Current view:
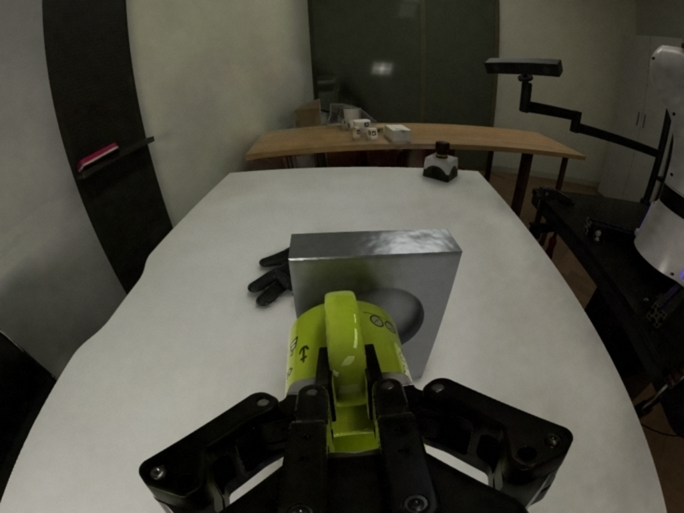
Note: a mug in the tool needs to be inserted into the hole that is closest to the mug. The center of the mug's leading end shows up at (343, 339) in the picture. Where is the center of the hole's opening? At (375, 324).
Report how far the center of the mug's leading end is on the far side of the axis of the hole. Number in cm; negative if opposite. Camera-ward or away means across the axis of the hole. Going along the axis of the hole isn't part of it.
-1.1
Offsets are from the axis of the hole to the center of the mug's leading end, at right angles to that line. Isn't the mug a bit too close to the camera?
Yes
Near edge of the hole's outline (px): (372, 287)
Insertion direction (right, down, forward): [-0.07, -0.58, 0.81]
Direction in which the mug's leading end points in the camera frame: [-0.08, -0.56, 0.83]
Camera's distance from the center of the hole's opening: 25.4 cm
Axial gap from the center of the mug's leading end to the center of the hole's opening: 1.9 cm
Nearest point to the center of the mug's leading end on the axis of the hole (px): (378, 342)
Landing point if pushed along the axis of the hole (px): (341, 321)
